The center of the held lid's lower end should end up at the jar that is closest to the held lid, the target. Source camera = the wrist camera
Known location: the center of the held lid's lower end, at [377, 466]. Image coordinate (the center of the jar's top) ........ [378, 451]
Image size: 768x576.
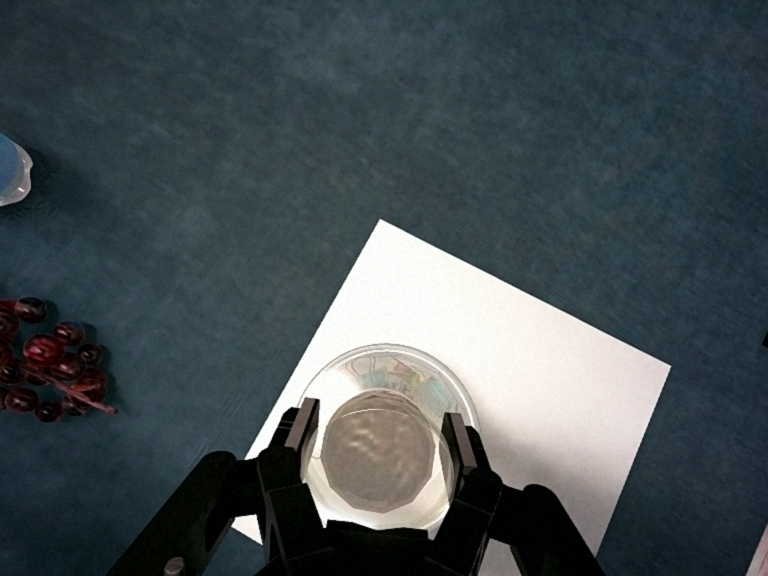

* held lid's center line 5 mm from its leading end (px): [377, 474]
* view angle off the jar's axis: 8 degrees
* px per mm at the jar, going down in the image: 2.3
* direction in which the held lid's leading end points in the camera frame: [0.00, -0.19, 0.98]
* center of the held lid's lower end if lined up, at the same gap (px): [378, 459]

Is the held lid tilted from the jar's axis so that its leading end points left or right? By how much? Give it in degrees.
right, 1 degree

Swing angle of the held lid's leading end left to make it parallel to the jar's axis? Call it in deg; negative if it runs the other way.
1

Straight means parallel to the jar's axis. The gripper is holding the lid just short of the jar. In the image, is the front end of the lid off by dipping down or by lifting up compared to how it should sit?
up

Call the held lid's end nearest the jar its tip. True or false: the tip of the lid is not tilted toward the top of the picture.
False
